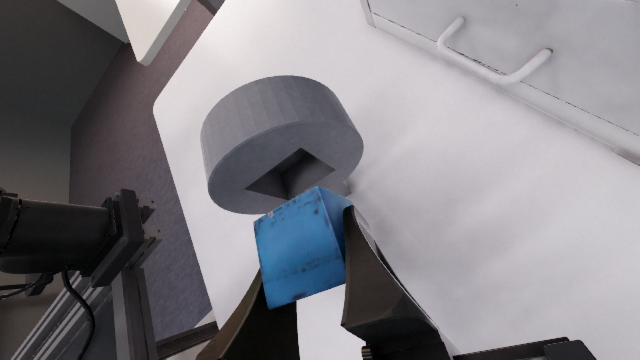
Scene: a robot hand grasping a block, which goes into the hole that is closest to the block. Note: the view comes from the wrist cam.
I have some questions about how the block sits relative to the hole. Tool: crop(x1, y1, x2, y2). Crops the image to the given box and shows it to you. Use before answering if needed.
crop(160, 100, 390, 330)
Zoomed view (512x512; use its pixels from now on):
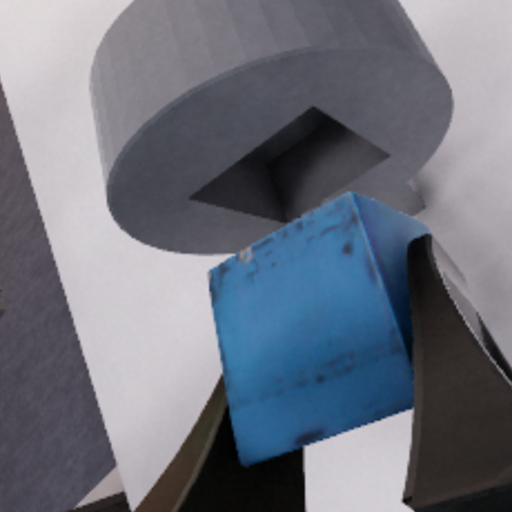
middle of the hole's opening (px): (297, 175)
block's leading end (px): (325, 245)
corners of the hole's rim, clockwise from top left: (186, 198), (313, 105), (391, 155), (287, 223)
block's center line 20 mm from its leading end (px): (344, 309)
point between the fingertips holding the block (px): (349, 297)
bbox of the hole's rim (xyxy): [186, 105, 391, 223]
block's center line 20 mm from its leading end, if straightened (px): (348, 307)
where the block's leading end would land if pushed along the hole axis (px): (294, 163)
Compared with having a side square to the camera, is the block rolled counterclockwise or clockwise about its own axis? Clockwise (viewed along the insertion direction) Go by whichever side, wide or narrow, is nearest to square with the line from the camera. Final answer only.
counterclockwise
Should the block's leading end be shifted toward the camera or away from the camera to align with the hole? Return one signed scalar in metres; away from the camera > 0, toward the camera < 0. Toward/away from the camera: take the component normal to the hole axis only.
0.0081
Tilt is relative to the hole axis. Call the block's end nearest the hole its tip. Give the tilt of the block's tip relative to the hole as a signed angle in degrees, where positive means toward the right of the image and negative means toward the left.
+3.9°
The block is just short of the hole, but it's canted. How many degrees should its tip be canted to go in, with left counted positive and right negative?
+3.9°
